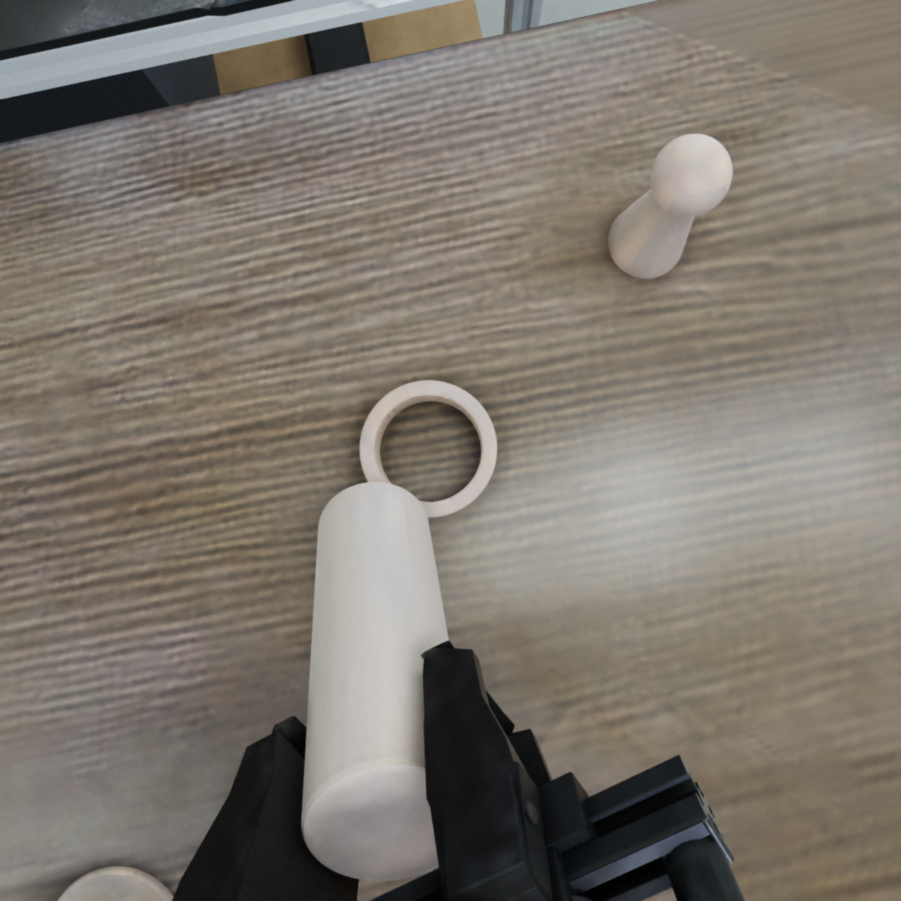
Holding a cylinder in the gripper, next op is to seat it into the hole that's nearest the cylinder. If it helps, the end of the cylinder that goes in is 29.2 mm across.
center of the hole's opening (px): (428, 448)
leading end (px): (373, 529)
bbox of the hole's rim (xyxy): [374, 394, 481, 501]
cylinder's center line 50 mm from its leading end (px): (380, 659)
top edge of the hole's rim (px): (428, 394)
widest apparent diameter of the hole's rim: 108 px
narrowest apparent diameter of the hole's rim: 106 px
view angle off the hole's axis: 5 degrees
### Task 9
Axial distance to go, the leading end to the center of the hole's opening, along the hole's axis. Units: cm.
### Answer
Can't tell exactly from nearly end-on: probably 0.70 to 3.10 cm. A look from the side would help.
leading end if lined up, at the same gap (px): (423, 443)
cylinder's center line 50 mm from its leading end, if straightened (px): (343, 538)
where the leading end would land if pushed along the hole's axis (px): (382, 526)
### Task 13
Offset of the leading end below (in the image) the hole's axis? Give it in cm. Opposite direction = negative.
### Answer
2.29
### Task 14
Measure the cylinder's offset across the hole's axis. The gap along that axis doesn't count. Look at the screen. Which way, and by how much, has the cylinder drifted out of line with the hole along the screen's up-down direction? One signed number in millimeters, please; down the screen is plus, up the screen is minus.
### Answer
+22.9 mm
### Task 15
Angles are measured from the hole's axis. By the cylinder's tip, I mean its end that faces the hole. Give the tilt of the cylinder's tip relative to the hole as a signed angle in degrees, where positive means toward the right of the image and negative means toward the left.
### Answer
-8°
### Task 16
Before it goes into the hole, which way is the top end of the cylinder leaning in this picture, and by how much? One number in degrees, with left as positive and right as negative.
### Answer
-8°
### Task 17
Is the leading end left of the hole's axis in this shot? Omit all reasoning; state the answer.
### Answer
yes
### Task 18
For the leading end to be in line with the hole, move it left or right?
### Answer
right
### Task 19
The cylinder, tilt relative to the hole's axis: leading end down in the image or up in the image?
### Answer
up
